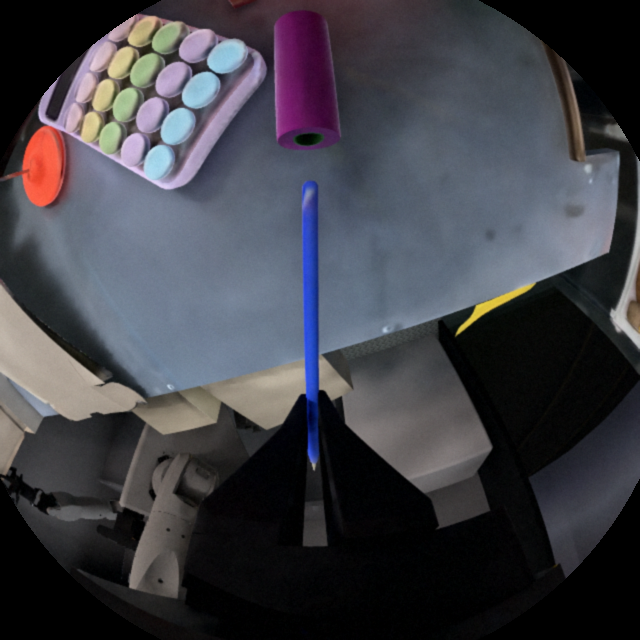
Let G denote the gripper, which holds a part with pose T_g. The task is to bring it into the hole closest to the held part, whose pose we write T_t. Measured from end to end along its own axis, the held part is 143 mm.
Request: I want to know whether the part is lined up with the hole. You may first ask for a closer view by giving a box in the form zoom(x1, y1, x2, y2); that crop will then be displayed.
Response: zoom(250, 110, 450, 310)
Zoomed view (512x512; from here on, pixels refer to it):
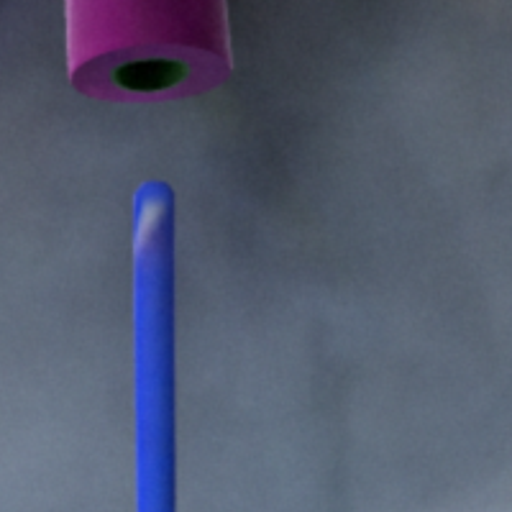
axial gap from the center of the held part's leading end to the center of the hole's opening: 12.8 mm
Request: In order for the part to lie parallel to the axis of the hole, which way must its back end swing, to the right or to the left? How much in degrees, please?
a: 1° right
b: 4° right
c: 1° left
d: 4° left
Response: b
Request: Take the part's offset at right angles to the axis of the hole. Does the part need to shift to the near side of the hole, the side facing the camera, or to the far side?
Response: near
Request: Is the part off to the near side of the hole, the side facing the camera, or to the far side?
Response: far
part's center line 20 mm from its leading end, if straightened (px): [163, 317]
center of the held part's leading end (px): [154, 181]
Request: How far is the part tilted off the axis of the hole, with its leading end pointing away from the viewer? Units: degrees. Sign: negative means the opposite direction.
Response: 1
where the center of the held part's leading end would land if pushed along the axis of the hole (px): [149, 101]
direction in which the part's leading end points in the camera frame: [0.00, -0.95, -0.31]
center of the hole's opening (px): [150, 76]
